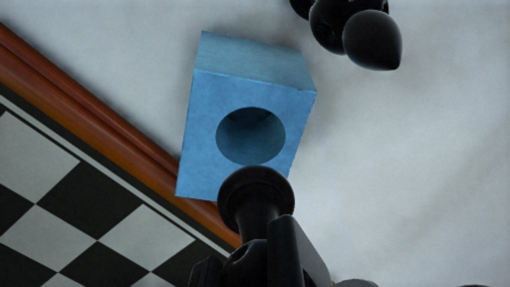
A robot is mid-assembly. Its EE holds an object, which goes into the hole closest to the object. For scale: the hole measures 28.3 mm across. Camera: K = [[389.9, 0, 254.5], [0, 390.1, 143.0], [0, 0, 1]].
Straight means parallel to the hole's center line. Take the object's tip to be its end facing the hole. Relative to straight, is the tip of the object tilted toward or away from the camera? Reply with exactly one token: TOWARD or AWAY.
AWAY
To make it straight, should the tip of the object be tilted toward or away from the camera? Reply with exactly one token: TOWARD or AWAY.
TOWARD
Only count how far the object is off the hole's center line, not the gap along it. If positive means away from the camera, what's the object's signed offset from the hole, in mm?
+4 mm
